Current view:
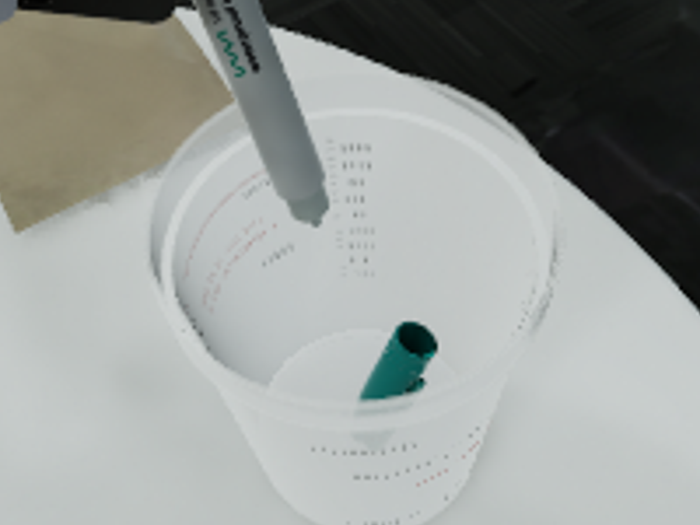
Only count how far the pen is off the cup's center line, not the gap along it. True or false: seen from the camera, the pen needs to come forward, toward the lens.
False
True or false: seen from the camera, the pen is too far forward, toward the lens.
True
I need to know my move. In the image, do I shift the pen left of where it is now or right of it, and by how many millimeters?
Right of it, 7 mm
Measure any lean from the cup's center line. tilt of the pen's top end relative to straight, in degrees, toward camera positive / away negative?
-5°
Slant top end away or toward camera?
toward
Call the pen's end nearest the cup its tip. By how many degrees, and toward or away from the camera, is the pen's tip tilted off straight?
5 degrees, toward the camera.
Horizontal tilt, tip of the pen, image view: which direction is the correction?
Left
